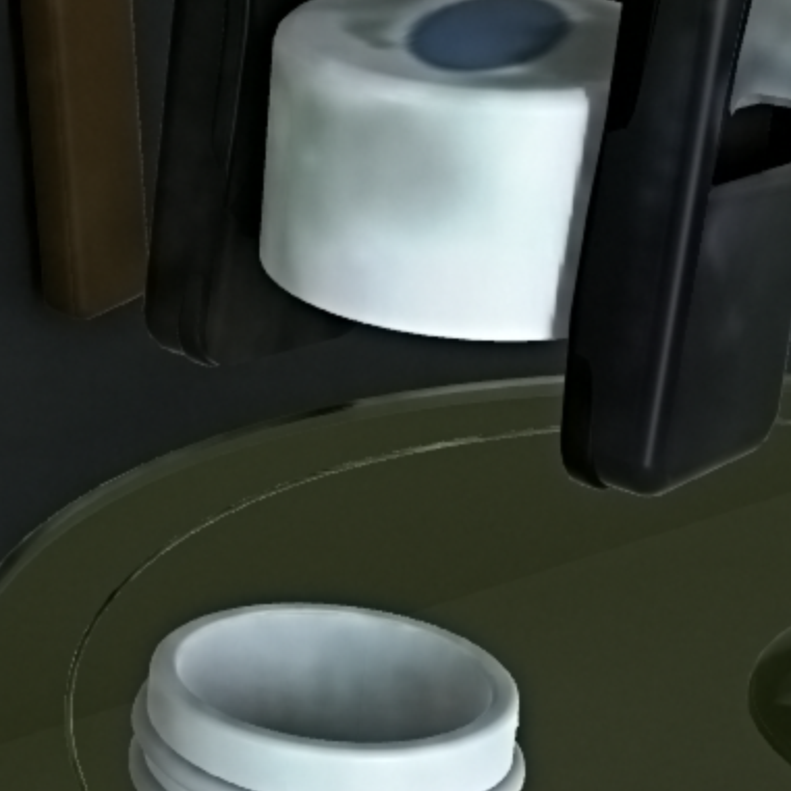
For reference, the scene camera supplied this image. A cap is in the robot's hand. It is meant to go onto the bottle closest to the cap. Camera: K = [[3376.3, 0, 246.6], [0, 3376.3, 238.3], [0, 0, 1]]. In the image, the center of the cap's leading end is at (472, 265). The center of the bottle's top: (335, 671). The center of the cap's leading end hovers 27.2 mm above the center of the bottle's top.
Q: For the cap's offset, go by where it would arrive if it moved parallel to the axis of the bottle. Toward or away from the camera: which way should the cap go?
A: Toward the camera
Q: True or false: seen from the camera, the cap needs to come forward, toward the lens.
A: True
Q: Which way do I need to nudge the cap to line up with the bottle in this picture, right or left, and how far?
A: Left, 6.8 mm
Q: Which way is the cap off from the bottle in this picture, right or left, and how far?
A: Right, 6.8 mm
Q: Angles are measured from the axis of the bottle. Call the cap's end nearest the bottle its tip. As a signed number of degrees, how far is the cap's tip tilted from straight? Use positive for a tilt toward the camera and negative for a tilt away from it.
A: -4°
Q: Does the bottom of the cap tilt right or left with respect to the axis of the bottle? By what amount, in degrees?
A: Right, 2°
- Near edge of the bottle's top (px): (325, 748)
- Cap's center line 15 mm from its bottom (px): (487, 59)
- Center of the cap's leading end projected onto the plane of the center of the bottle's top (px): (436, 624)
